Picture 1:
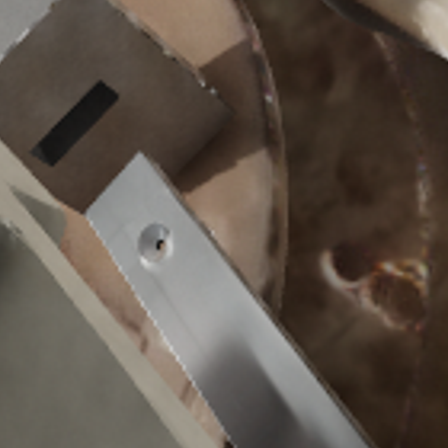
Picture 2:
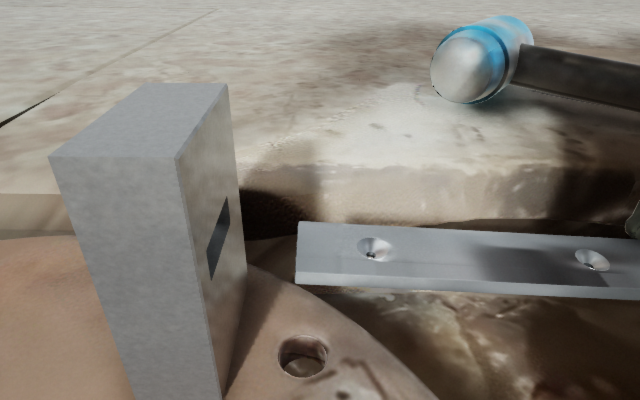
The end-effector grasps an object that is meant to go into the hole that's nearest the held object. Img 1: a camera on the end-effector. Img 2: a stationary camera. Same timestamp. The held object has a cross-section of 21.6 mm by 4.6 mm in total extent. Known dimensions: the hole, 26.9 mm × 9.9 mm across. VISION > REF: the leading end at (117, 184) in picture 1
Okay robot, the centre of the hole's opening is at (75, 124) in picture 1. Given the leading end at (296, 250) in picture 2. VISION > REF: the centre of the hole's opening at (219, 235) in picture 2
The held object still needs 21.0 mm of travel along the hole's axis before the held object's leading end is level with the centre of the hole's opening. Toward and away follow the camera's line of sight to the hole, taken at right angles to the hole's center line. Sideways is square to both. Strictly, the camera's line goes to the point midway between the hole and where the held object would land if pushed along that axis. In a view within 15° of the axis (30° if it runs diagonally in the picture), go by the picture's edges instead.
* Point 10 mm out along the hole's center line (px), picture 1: (90, 147)
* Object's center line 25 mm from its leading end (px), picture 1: (168, 257)
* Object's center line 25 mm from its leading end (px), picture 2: (385, 254)
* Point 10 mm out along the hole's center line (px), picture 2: (256, 235)
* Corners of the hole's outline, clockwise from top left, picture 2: (227, 194), (230, 222), (211, 282), (205, 251)
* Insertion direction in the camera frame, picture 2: [-1.00, -0.01, -0.01]
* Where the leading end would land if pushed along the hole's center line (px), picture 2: (220, 249)
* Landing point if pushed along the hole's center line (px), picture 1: (83, 133)
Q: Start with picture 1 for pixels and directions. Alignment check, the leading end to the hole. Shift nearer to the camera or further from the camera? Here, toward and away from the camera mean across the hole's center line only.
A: Nearer
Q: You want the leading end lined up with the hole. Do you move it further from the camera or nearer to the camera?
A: Nearer
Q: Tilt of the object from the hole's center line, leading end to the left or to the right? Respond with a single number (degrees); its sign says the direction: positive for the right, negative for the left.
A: -1
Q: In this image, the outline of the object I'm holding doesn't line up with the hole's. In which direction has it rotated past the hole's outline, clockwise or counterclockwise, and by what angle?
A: Counterclockwise, 4°.
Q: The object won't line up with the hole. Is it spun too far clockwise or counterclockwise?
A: It's spun 4° too far counterclockwise.
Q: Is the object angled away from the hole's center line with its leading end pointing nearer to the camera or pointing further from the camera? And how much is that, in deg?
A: 3° nearer
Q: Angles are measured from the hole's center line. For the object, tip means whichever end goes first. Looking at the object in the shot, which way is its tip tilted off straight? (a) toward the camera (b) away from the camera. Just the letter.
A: a
